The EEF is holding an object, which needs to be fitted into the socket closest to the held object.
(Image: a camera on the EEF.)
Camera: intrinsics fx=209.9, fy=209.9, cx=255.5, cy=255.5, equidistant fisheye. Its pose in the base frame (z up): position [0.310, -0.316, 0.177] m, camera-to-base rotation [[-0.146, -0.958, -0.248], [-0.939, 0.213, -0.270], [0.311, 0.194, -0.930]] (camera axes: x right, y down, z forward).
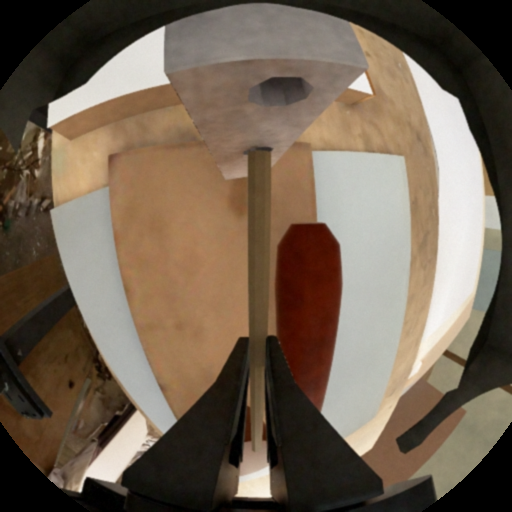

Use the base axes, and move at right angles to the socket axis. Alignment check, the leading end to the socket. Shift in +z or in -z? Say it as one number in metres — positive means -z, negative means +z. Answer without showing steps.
0.0068
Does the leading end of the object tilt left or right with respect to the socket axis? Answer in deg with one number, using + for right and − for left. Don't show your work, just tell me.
9
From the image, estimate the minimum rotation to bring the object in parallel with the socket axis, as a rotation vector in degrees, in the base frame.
[0, 4, 8]
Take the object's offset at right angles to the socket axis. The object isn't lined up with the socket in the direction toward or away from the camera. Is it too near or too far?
Too near
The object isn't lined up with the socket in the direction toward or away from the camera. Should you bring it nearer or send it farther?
Farther
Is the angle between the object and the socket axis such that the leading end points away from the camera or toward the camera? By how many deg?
Toward, 1°
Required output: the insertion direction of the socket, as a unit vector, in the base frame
[1.00, 0.00, 0.00]
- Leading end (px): (259, 152)
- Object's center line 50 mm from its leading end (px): (258, 279)
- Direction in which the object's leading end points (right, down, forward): [0.00, -0.96, -0.28]
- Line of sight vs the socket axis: 76°
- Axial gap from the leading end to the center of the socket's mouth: 0.0025 m
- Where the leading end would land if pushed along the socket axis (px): (258, 146)
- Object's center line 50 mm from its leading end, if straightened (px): (277, 279)
